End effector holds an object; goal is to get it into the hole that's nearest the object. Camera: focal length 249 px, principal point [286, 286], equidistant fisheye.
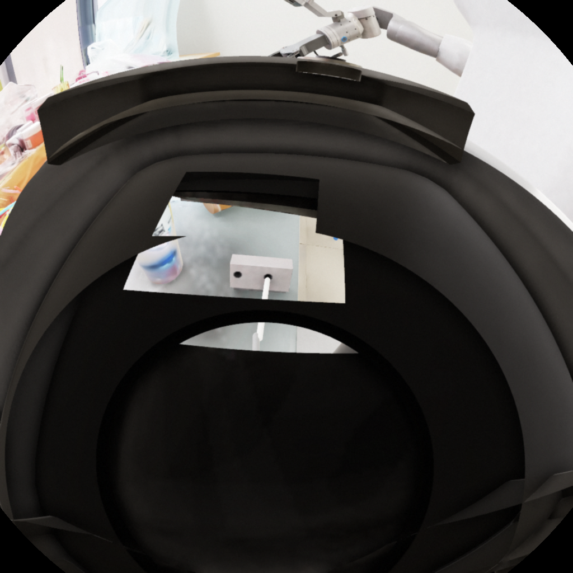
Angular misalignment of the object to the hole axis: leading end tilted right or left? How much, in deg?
0°
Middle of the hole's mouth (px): [268, 277]
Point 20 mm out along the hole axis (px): [267, 287]
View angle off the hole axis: 37°
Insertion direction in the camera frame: [-0.04, -0.63, 0.78]
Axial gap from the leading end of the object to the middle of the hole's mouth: 2.4 mm
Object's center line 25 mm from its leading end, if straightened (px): [267, 292]
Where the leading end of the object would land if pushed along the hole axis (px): [267, 277]
